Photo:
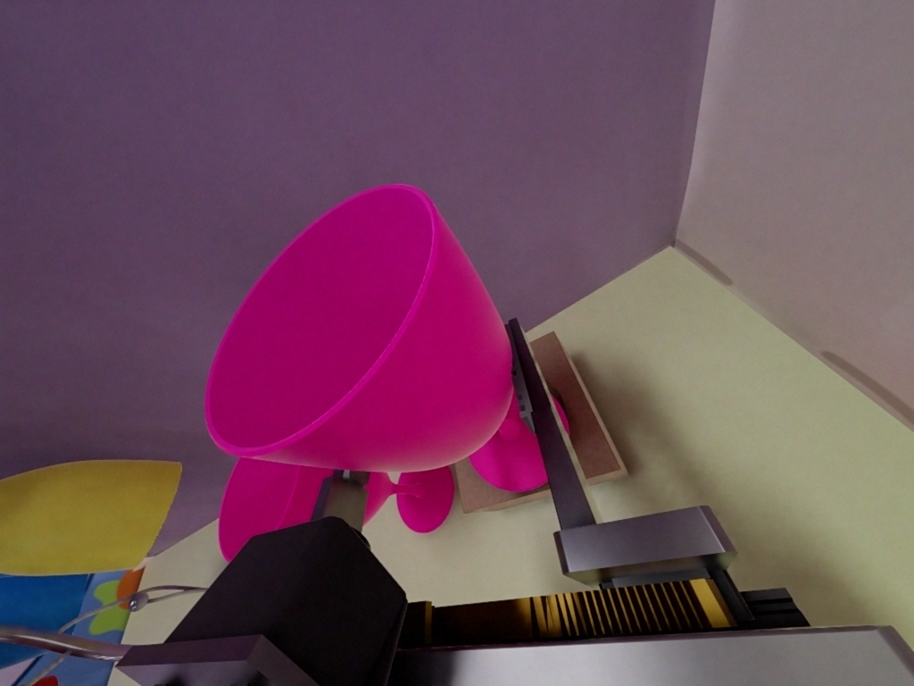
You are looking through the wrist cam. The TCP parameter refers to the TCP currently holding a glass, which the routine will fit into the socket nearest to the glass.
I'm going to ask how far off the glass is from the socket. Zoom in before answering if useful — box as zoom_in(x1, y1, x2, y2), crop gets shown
zoom_in(140, 130, 640, 630)
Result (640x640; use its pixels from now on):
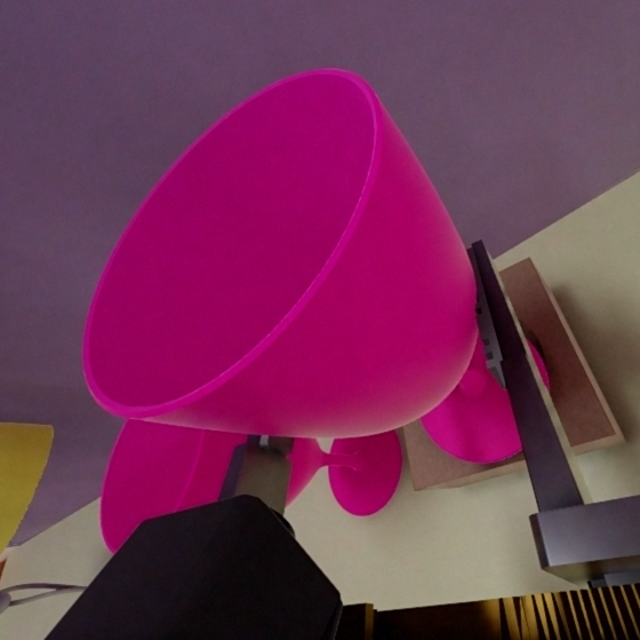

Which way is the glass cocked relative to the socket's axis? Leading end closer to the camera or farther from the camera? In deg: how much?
2° farther

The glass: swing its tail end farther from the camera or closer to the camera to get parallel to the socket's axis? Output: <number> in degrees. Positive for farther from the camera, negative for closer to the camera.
2

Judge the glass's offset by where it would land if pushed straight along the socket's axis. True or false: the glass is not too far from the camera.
True

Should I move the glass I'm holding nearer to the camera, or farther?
I should move it farther.
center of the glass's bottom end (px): (477, 386)
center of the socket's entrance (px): (479, 368)
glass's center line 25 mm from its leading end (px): (461, 375)
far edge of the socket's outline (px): (430, 344)
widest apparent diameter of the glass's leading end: 141 px
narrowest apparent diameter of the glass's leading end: 132 px
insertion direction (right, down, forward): [0.53, 0.41, 0.74]
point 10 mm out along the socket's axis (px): (472, 364)
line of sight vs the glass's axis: 21°
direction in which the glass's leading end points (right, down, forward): [0.47, 0.45, 0.76]
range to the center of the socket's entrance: 23.0 cm
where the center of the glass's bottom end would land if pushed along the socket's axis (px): (484, 389)
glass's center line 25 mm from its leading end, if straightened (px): (458, 377)
